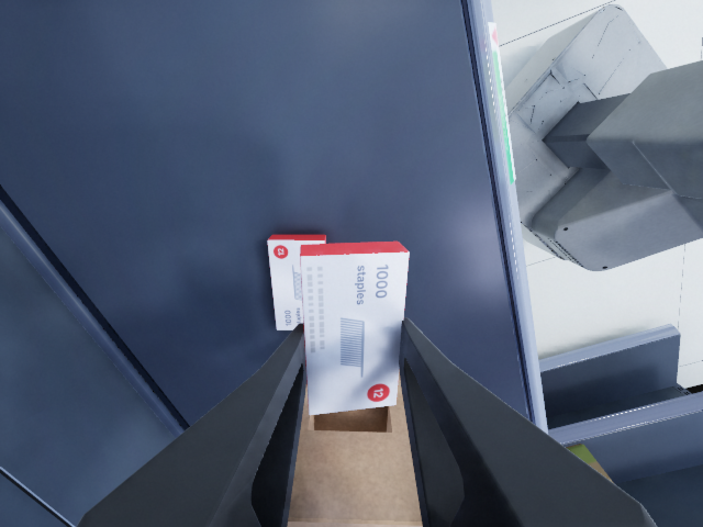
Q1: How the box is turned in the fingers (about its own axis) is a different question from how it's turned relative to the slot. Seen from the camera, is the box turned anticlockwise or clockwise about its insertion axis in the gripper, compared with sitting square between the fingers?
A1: Anticlockwise
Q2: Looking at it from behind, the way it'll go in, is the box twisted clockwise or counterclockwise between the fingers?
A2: counterclockwise
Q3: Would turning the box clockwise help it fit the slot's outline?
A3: Yes.
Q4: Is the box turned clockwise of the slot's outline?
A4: No.
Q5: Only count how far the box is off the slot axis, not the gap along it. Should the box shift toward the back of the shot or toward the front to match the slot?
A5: Toward the back
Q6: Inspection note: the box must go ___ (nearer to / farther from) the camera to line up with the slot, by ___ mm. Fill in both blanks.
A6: Farther from, 18 mm
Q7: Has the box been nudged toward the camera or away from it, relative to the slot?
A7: Toward it
